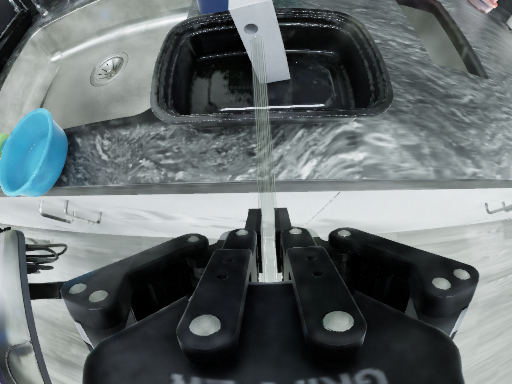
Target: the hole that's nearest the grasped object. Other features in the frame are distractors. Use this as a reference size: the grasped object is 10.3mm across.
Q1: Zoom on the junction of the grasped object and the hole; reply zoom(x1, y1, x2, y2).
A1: zoom(200, 0, 300, 100)
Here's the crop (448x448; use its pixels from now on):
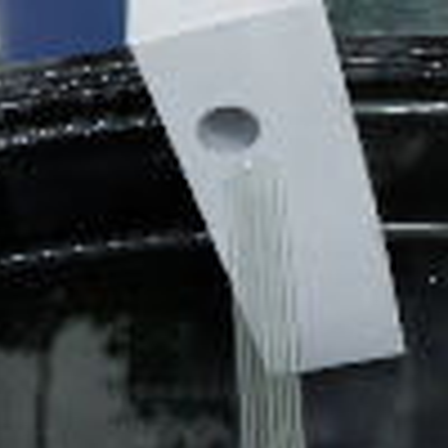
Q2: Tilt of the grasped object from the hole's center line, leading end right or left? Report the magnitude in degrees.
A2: 1° right
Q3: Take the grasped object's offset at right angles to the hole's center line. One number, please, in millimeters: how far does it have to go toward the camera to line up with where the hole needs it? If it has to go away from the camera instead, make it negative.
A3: +2 mm
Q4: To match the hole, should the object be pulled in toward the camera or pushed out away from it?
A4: Pulled in
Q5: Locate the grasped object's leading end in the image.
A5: [253, 177]
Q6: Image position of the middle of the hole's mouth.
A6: [228, 130]
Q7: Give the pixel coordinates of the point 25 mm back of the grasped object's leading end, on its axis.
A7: [260, 263]
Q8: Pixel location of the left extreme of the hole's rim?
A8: [195, 133]
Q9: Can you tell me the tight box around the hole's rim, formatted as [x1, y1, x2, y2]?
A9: [195, 105, 260, 154]
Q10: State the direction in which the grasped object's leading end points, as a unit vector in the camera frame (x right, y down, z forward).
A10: [-0.04, -0.96, 0.28]
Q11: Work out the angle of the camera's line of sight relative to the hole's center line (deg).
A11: 37
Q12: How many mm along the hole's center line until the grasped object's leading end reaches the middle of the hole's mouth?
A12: 14 mm
